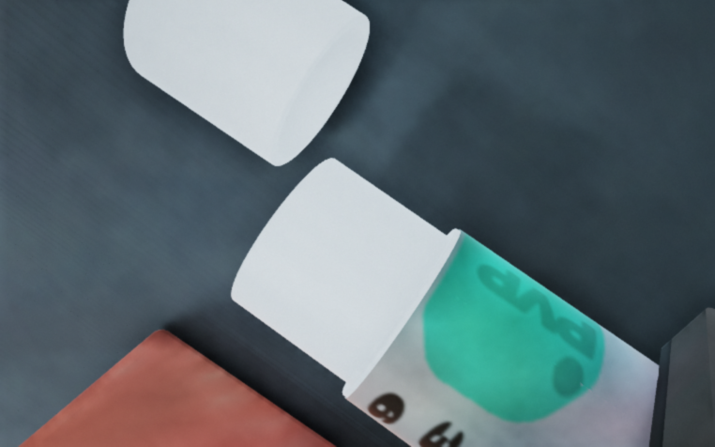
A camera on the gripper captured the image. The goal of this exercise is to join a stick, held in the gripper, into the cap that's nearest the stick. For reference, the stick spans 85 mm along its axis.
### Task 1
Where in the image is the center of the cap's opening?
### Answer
[322, 94]
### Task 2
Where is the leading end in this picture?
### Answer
[285, 228]
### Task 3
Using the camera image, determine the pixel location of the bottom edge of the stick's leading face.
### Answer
[237, 298]
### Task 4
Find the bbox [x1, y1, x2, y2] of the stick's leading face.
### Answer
[230, 157, 334, 299]
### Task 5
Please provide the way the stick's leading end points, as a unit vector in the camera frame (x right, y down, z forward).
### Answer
[-0.82, -0.57, 0.08]
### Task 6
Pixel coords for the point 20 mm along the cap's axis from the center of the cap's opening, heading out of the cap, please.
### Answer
[444, 175]
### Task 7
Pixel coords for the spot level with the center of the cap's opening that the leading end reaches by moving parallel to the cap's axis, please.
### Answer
[231, 191]
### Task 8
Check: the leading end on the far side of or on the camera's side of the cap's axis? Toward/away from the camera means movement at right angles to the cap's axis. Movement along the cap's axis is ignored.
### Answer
camera's side
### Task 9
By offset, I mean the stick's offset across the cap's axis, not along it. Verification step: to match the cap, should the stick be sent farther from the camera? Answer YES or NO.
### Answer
YES
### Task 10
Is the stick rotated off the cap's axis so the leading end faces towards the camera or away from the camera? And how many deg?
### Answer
1° away
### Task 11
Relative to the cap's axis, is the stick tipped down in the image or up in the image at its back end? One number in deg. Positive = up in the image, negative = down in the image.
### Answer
-1
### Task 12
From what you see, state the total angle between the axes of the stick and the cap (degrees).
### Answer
1
